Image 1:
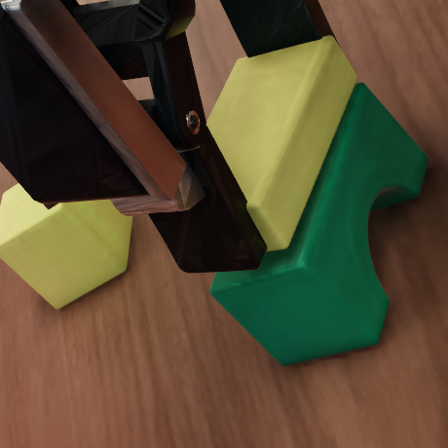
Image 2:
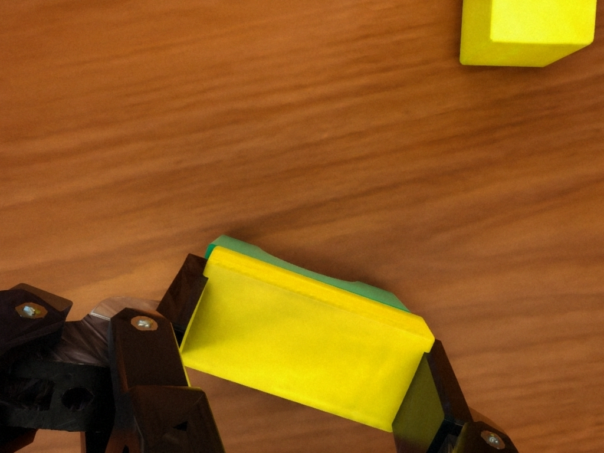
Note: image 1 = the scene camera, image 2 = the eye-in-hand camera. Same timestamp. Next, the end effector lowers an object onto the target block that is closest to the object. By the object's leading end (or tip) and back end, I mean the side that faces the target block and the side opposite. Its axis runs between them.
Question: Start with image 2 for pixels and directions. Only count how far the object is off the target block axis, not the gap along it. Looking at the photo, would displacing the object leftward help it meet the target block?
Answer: Yes
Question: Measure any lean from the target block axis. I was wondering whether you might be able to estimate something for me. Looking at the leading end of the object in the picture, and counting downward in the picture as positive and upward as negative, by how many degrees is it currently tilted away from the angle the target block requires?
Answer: -8°
